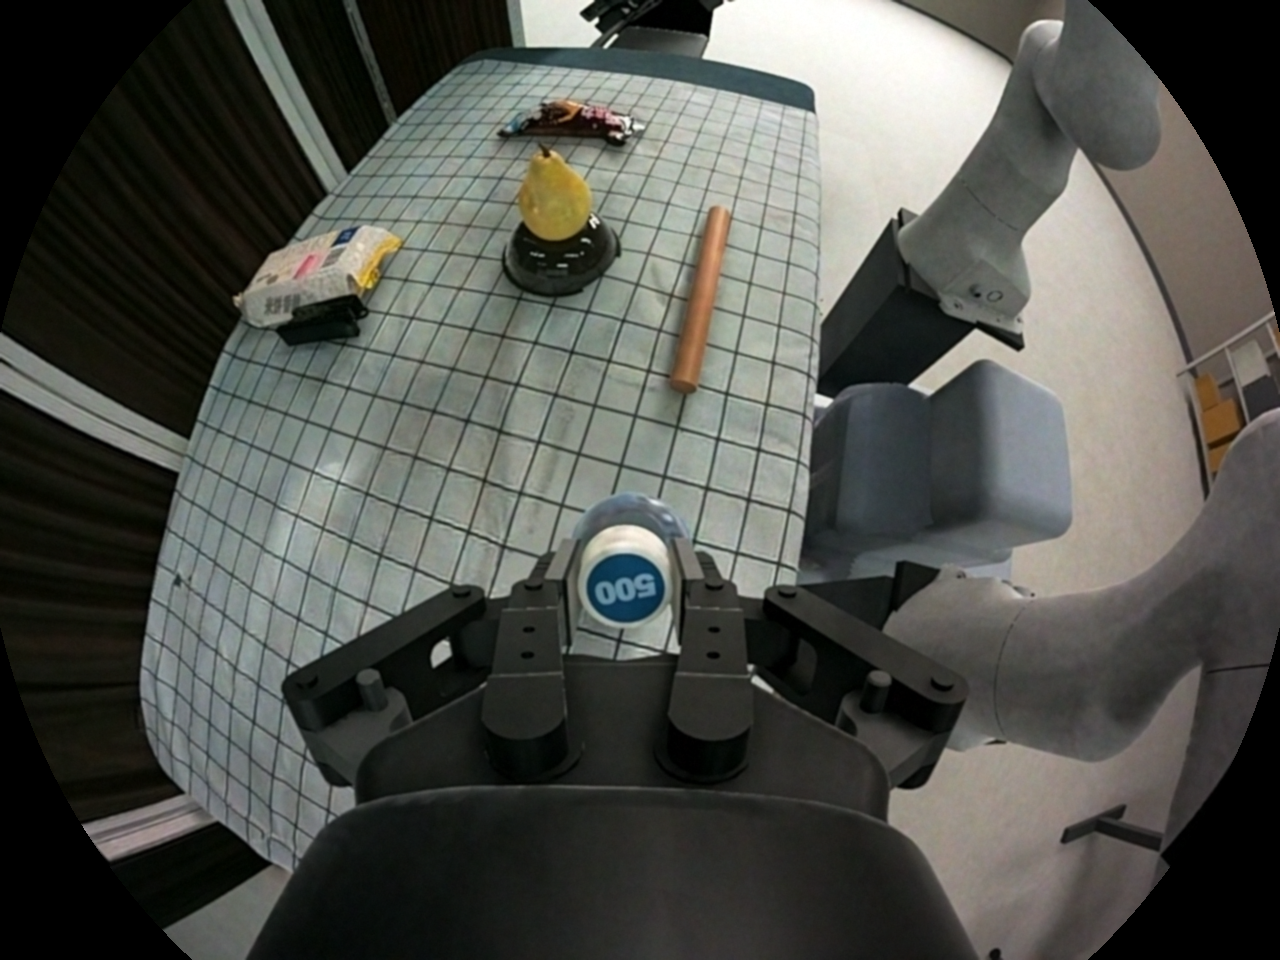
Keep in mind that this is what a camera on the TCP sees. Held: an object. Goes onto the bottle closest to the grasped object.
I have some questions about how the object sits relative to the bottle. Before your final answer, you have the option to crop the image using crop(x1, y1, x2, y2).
crop(560, 410, 800, 650)
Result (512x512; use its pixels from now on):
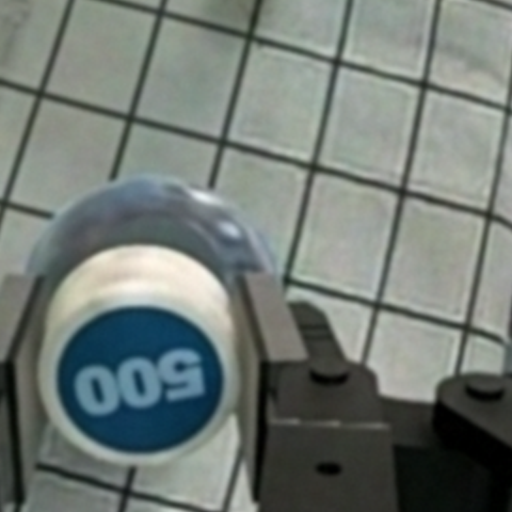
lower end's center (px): [140, 336]
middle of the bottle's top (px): [156, 283]
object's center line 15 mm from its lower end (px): [140, 376]
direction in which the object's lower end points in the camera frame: [-0.02, -0.22, 0.98]
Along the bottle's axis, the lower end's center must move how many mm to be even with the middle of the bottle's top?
Unclear when looking along the axis: about 2 to 21 mm. A side view would help.
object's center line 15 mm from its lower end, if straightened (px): [141, 330]
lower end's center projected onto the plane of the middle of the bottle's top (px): [140, 342]
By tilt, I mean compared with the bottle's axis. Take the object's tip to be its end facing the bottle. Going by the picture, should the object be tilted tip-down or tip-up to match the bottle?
tip-down
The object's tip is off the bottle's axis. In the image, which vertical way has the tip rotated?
Up
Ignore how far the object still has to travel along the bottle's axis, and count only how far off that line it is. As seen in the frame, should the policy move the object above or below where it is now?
Above
